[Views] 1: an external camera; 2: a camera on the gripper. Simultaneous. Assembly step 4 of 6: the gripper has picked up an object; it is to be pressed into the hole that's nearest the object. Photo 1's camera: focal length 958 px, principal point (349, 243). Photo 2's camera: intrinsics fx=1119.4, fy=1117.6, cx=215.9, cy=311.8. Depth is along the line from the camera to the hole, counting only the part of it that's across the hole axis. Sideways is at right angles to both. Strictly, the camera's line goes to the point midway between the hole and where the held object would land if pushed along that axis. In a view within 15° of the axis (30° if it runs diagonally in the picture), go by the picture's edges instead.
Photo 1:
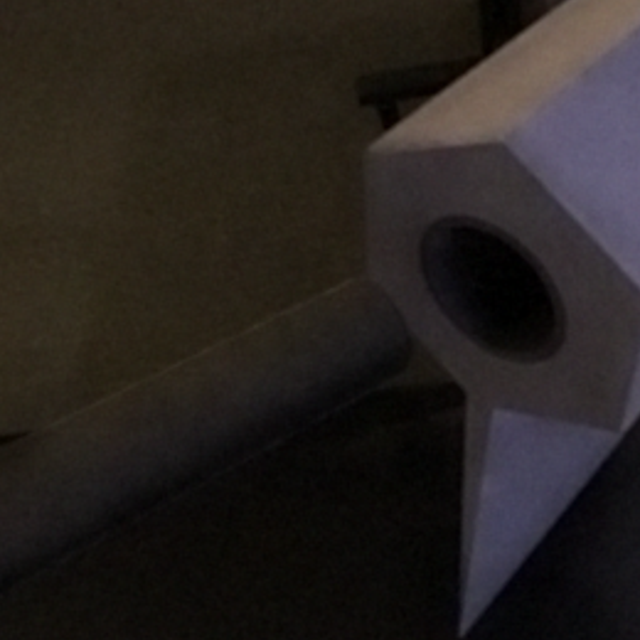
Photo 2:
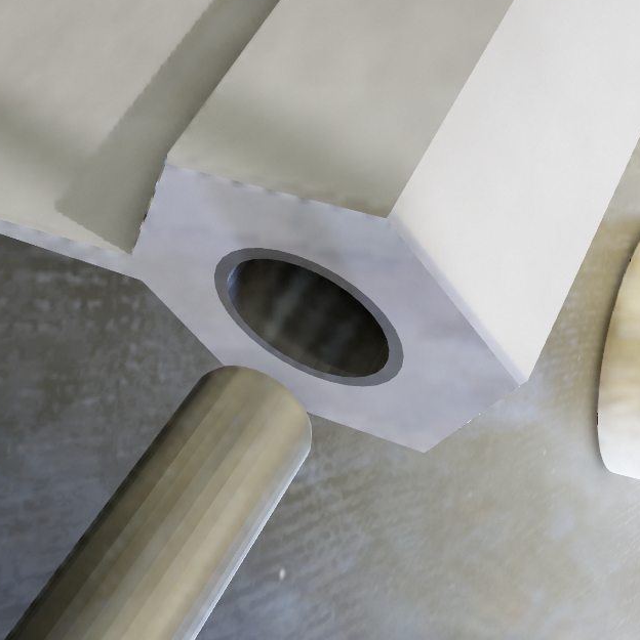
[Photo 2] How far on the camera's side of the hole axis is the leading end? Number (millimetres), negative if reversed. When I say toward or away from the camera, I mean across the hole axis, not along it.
3.9
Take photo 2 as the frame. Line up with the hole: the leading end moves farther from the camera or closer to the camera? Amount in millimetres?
3.9 mm farther
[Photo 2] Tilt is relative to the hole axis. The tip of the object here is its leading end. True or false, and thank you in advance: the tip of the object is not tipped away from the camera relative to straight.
False
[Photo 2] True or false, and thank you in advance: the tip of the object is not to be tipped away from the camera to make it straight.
True
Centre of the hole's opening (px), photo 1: (489, 291)
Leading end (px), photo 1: (385, 322)
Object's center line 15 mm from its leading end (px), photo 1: (222, 406)
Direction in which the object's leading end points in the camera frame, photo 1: [0.82, -0.38, 0.44]
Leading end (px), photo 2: (258, 409)
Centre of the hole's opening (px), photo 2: (306, 320)
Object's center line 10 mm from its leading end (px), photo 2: (183, 519)
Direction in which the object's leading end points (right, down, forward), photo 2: [0.47, -0.61, 0.64]
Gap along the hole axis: 9.8 mm
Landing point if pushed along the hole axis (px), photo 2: (323, 299)
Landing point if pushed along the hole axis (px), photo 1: (458, 257)
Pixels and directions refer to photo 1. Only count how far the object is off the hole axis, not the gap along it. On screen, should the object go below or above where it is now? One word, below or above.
below
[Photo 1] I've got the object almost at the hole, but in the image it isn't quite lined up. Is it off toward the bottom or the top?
top
